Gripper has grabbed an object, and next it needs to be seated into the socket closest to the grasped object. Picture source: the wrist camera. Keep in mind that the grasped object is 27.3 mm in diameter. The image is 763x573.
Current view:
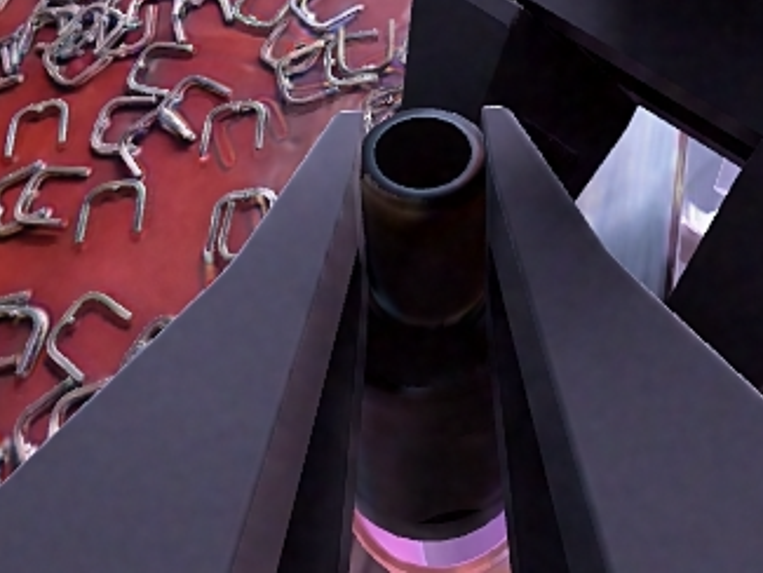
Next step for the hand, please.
Swing the object's upper end 9° to the left and 15° toward the bottom of the picture, pivoting on its bottom. Then guide it straight in.
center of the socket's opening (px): [441, 444]
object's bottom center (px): [432, 433]
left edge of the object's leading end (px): [331, 429]
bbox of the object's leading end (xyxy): [330, 341, 532, 545]
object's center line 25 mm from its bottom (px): [428, 316]
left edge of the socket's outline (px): [343, 449]
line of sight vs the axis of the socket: 17°
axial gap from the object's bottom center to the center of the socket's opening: 5.1 mm
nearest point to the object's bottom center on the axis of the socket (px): [435, 434]
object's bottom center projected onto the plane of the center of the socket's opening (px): [438, 444]
